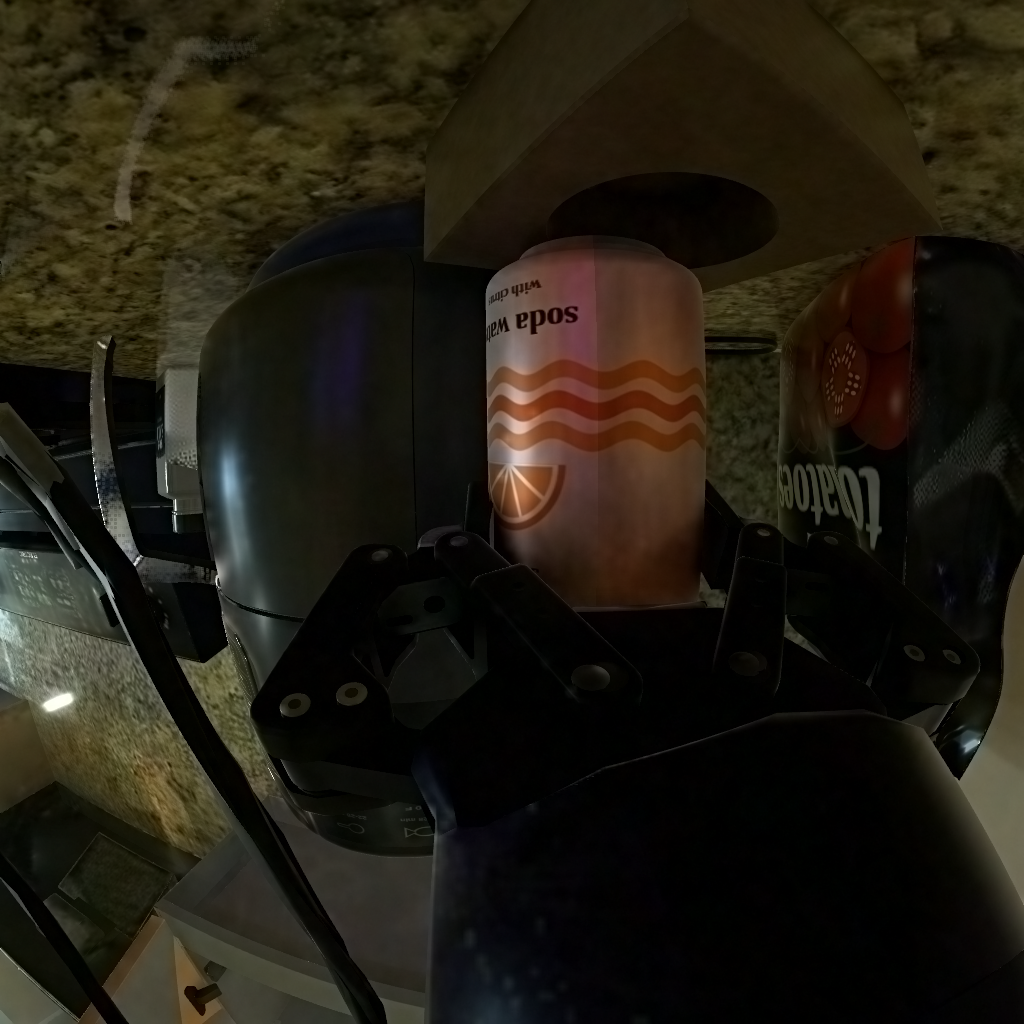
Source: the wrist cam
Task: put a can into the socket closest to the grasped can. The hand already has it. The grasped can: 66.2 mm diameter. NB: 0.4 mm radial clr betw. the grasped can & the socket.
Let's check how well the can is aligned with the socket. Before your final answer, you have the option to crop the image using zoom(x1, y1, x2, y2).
zoom(220, 0, 850, 630)
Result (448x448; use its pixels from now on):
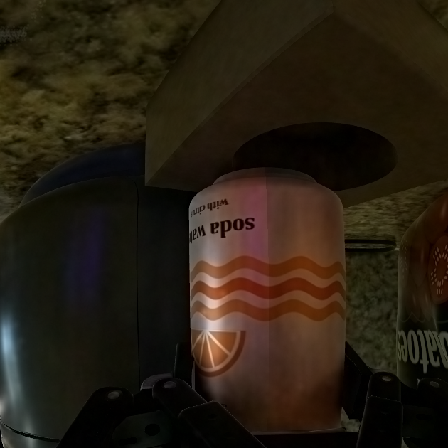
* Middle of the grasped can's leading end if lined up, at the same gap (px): (316,171)
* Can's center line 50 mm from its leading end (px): (267,297)
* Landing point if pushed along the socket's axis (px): (264,179)
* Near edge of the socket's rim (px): (318,122)
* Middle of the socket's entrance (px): (315,164)
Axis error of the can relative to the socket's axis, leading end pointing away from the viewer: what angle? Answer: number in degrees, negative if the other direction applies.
-3
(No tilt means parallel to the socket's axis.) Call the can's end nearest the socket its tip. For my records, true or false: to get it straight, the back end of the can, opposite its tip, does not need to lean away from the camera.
True
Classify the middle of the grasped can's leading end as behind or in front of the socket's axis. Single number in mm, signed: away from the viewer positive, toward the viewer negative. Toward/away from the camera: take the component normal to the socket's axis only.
13.6
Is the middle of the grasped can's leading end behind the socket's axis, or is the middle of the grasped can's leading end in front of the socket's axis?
Behind
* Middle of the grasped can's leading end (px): (265,185)
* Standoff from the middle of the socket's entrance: 3.1 mm
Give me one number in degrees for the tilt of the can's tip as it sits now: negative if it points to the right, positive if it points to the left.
-2°
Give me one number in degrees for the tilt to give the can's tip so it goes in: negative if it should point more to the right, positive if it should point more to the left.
+2°
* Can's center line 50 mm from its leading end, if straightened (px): (270,297)
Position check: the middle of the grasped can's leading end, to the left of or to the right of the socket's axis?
Left
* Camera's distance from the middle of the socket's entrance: 15.5 cm
